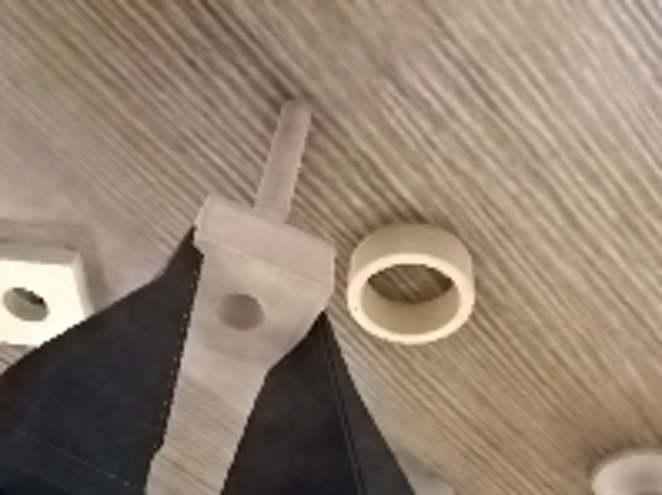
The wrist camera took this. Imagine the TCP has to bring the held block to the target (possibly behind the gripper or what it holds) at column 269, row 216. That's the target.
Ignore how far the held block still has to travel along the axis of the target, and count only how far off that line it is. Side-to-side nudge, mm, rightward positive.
1.6 mm

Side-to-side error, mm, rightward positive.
-1.6 mm

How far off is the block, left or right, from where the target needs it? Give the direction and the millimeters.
1.6 mm left

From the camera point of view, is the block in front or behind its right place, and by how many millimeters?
In front, 2.8 mm

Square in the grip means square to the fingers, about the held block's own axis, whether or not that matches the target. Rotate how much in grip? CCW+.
-12°

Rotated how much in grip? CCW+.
+12°
